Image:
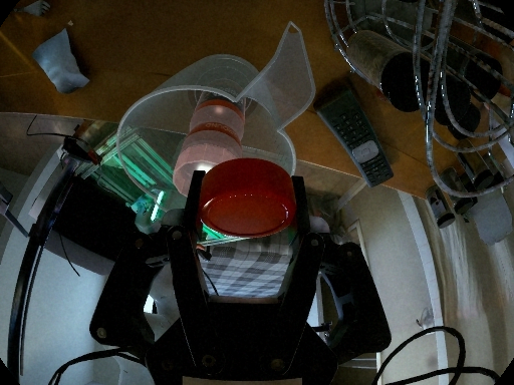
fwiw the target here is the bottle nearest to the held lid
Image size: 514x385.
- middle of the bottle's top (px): (205, 184)
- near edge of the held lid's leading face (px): (255, 157)
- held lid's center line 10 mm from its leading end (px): (246, 204)
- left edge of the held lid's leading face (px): (200, 185)
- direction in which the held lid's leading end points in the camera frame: [-0.03, -0.80, 0.61]
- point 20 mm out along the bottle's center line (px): (201, 209)
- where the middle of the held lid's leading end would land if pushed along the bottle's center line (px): (247, 172)
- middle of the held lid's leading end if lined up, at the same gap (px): (202, 201)
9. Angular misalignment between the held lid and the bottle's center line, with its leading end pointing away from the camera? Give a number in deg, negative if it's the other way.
1
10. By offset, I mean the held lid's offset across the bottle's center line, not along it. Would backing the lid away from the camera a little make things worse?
No
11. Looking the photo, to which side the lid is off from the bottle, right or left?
Right
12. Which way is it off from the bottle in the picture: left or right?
Right
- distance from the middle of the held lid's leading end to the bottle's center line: 32.2 mm
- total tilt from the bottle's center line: 2 deg
